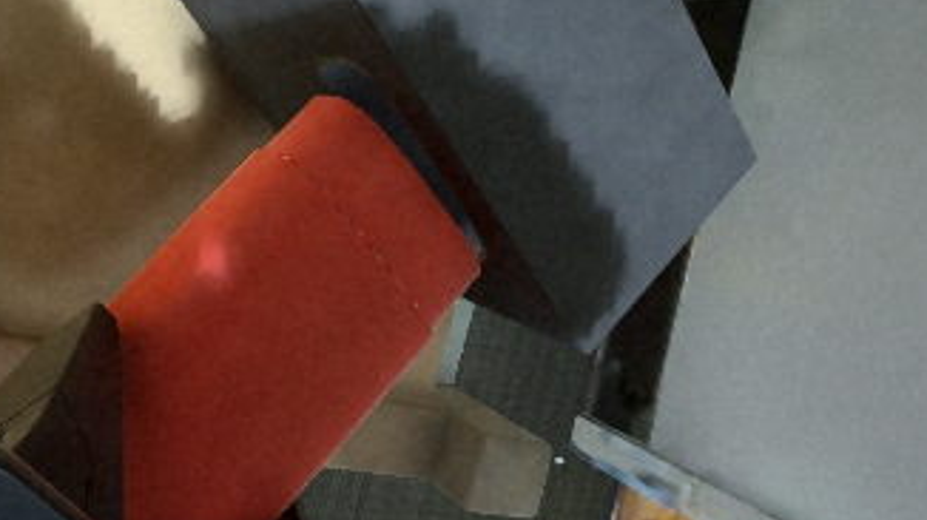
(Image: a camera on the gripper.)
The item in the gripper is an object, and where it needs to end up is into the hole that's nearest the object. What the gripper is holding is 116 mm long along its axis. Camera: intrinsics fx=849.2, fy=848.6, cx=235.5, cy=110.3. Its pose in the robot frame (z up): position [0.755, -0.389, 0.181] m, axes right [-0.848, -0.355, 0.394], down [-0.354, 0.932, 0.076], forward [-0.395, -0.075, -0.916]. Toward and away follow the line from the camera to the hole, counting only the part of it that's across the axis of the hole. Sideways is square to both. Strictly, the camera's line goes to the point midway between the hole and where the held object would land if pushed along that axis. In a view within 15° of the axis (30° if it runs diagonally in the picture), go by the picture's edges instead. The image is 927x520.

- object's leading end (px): [399, 184]
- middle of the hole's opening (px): [400, 160]
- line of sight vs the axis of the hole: 69 degrees
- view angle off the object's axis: 71 degrees
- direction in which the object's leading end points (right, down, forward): [0.69, -0.68, 0.26]
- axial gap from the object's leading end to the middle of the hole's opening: 5.4 mm
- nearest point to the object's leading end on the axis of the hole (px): [379, 181]
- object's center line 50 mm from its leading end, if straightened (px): [174, 406]
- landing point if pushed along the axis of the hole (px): [421, 162]

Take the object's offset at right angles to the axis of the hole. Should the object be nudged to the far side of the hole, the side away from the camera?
Yes

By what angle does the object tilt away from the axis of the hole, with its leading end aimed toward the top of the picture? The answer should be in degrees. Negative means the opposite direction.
+3

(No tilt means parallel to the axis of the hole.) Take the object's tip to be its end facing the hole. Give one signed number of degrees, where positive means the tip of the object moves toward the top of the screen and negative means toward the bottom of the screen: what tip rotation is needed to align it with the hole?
-3

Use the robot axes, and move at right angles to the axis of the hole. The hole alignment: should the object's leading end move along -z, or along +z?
-z

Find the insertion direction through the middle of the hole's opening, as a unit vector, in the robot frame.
[-0.49, -0.87, 0.00]

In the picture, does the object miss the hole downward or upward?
It misses downward in the picture.

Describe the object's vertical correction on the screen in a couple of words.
Move it up

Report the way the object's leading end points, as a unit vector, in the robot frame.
[-0.44, -0.90, -0.02]
